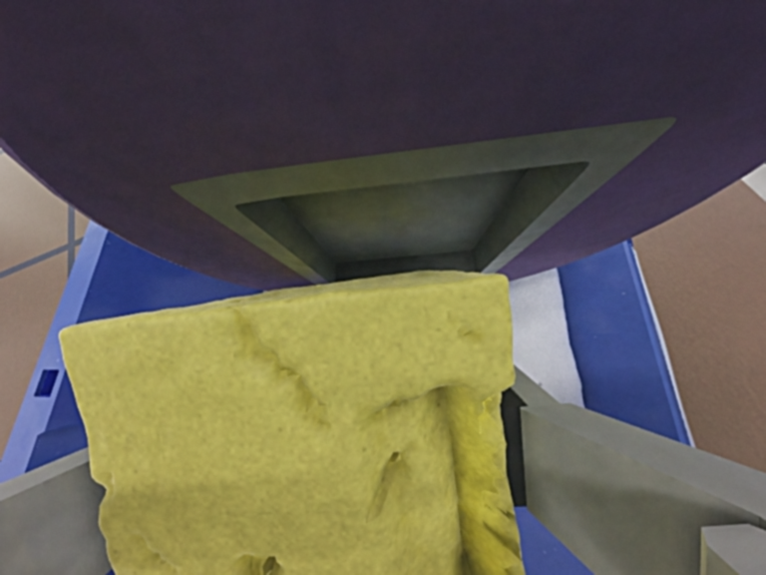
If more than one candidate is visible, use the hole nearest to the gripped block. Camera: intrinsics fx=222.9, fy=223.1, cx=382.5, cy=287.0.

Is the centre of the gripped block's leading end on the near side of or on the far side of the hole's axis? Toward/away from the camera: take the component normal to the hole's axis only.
Near side
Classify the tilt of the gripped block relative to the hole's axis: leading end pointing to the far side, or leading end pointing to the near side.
Near side
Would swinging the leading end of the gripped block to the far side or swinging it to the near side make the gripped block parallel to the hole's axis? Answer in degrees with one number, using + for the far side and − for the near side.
19
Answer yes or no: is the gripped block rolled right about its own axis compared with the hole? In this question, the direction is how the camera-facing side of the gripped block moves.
Yes
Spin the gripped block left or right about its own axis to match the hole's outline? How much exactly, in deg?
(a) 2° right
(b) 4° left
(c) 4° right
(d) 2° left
d
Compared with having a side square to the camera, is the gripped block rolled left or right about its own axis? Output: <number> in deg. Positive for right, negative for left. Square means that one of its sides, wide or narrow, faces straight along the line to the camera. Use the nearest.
-16
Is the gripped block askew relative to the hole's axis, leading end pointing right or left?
Left
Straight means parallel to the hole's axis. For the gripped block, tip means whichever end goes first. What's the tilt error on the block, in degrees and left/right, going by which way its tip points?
5° left
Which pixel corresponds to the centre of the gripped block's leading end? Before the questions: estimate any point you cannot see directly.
(331, 283)
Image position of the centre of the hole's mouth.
(403, 254)
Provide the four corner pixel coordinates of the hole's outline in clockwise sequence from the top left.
(229, 203), (598, 158), (477, 276), (335, 288)
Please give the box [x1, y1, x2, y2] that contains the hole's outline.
[229, 158, 598, 288]
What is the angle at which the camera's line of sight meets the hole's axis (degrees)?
67
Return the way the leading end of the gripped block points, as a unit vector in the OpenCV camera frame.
[-0.13, -0.99, -0.07]
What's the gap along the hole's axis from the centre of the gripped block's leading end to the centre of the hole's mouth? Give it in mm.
11.7 mm
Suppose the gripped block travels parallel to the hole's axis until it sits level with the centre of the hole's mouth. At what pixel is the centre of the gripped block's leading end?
(332, 241)
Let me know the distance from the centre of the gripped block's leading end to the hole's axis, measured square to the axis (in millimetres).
23.4
